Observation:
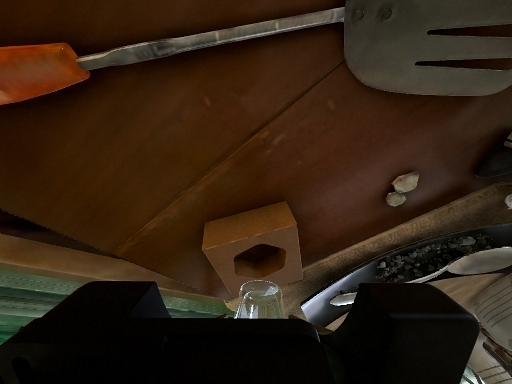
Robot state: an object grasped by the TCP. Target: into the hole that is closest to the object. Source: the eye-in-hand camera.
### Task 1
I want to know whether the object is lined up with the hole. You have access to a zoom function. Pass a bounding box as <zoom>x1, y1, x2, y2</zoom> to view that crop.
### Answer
<zoom>190, 190, 320, 320</zoom>
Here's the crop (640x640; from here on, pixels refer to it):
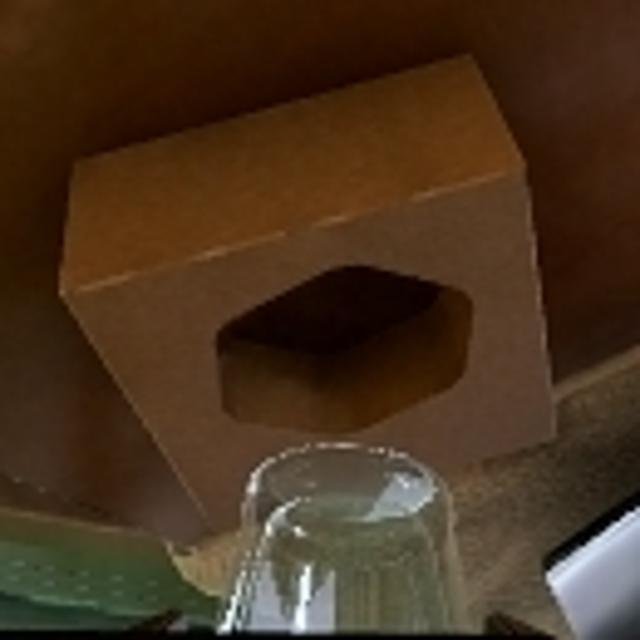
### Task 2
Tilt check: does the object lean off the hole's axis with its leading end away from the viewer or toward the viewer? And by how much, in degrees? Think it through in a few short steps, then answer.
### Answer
If it were straight, the object would be seen about 64° from end-on
It's seen about 68° from end-on
Its rear end leans 68 - 64 = 4° away from the viewer, so its leading end points toward the viewer
Answer: Toward, 4°
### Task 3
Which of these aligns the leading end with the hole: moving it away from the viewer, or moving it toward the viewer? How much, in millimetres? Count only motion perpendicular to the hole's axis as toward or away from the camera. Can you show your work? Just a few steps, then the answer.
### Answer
Leading end at [349, 486], hole at [345, 358]
Gap along the axis ≈ 5.2 mm
Pushed straight in, it lands at [344, 457]
Its miss has a component of 97.0 px away from the viewer
Scale that way ≈ 3.18 px/mm
Offset = 97.0 / 3.18 = 30.5 mm
Answer: Toward, 30.5 mm
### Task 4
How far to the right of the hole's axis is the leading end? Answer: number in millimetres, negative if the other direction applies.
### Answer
-3.4
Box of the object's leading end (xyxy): [250, 440, 449, 526]
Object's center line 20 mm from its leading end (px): [344, 617]
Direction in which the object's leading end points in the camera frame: [0.06, -0.64, 0.77]
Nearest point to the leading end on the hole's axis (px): [351, 387]
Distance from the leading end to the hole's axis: 30.7 mm
